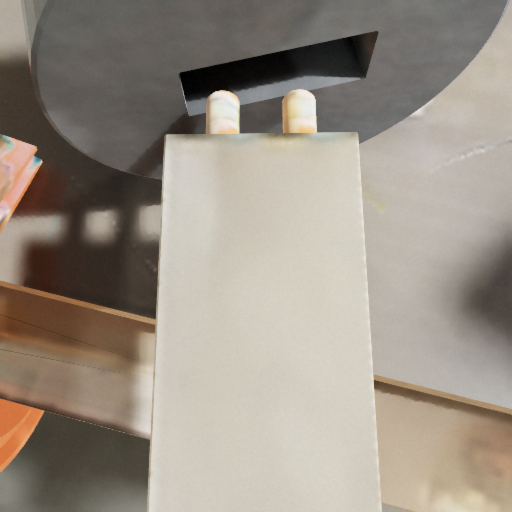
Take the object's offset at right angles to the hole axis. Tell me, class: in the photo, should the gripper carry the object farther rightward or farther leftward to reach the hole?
It should carry it farther rightward.
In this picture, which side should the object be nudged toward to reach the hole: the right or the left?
It should be nudged toward the right.
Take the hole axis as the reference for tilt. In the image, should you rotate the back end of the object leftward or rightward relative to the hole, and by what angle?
Rightward, 13°
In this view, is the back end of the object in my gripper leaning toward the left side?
Yes
